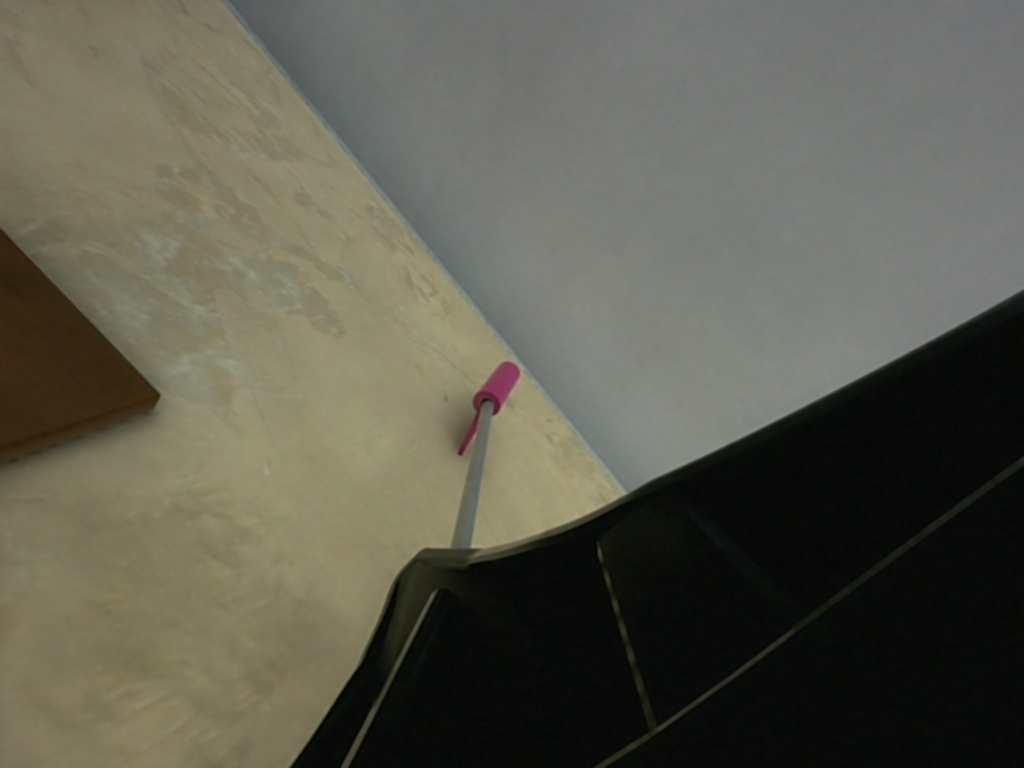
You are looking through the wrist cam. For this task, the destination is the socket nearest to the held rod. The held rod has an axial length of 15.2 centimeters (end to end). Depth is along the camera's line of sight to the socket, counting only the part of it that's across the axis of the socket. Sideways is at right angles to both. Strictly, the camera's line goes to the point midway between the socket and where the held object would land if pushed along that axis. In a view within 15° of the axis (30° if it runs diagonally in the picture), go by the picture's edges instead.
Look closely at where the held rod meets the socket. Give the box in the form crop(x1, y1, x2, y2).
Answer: crop(430, 350, 530, 450)
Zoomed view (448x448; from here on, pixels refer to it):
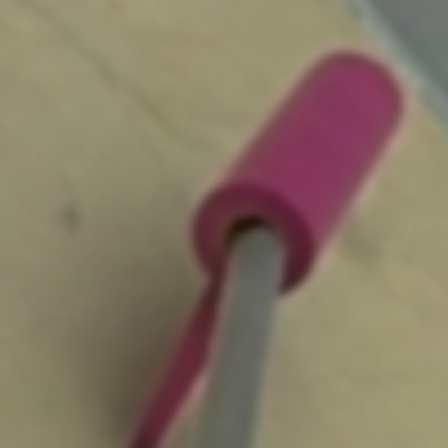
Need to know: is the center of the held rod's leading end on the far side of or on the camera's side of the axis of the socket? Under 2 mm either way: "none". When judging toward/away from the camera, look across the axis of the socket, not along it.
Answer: camera's side
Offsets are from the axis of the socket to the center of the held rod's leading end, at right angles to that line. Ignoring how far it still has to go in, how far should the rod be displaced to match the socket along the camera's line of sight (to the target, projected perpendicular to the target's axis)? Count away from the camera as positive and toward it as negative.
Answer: +4 mm
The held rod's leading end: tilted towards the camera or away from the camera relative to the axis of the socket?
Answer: away
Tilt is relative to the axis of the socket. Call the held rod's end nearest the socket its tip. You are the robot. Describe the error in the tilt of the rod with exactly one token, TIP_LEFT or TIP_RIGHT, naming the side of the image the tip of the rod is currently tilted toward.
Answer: TIP_LEFT
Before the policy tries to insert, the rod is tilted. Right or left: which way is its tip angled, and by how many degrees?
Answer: Left, 10 degrees
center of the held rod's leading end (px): (262, 233)
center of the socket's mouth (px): (251, 243)
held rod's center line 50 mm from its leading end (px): (223, 438)
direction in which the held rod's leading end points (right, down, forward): [0.02, -0.38, 0.93]
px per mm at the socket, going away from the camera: 6.4
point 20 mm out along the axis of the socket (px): (201, 314)
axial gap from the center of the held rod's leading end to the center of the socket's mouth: 2 mm
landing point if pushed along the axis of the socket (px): (268, 225)
